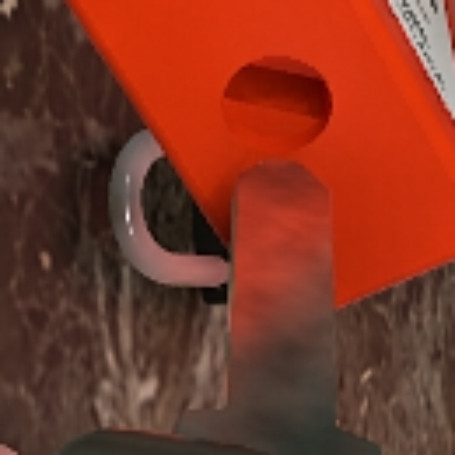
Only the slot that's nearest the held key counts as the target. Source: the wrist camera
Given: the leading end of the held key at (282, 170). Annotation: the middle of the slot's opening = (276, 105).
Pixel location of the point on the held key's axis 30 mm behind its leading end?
(279, 442)
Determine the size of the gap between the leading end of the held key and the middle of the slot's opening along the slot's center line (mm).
1.6 mm
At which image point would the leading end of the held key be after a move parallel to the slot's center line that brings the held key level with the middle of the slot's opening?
(282, 160)
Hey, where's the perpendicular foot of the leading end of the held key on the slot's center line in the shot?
(276, 115)
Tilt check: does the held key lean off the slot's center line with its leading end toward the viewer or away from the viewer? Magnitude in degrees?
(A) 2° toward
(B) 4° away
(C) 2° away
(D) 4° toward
D
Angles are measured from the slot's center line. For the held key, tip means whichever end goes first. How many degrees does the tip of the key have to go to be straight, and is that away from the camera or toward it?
4°, away from the camera
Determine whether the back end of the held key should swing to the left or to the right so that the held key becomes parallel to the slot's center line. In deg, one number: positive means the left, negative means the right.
0
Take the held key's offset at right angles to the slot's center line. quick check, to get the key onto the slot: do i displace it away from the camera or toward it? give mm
toward the camera, 4.8 mm
